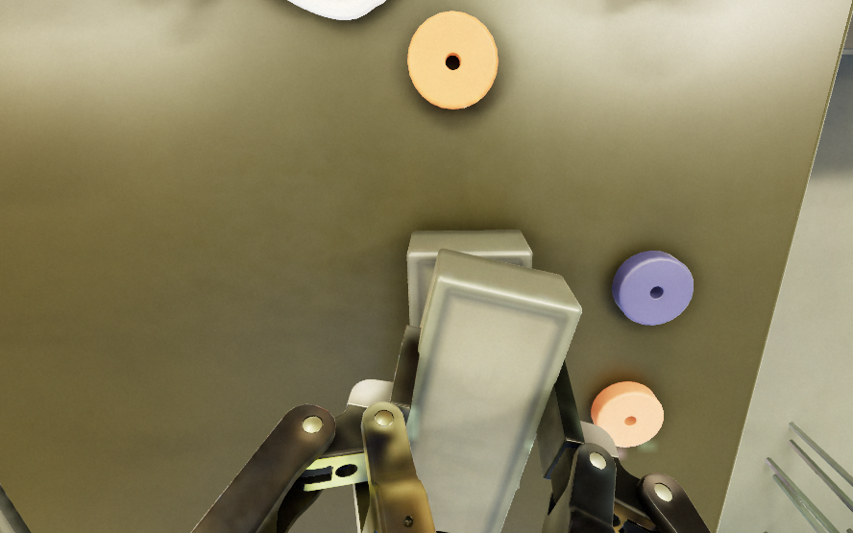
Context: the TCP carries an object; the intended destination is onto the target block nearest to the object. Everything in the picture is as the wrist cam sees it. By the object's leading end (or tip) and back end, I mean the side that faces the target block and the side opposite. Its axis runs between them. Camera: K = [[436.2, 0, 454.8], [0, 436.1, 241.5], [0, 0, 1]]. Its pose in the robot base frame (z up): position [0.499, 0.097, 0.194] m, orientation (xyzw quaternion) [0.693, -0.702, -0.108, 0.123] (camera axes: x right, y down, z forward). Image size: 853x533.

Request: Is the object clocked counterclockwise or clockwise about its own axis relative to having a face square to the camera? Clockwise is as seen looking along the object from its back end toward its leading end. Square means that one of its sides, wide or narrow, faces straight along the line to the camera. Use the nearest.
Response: Clockwise
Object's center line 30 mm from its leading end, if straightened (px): [466, 443]
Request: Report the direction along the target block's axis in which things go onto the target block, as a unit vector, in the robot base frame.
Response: [0.00, 0.00, -1.00]
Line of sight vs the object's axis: 37°
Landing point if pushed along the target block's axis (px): [462, 386]
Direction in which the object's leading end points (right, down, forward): [0.00, -0.31, 0.95]
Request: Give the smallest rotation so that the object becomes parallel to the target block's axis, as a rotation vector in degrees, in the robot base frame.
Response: [1, -1, 0]
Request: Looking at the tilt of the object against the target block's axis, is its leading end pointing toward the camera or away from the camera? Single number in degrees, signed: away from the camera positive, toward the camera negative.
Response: 1
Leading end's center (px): [463, 391]
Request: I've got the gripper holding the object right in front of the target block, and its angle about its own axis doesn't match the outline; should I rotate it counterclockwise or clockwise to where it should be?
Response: Rotate it 14° counterclockwise.
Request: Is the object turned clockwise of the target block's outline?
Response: Yes.
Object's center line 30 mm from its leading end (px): [464, 442]
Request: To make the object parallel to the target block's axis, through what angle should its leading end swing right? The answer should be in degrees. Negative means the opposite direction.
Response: -1
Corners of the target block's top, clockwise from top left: [405, 252], [533, 250], [520, 491], [416, 494]
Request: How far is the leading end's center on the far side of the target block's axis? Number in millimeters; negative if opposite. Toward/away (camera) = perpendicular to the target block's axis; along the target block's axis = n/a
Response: 0.6
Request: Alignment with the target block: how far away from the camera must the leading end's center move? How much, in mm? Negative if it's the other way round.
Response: -0.6
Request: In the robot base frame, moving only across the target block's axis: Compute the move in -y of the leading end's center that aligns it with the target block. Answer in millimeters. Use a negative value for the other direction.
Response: 2.8
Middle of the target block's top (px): [469, 384]
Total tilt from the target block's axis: 1°
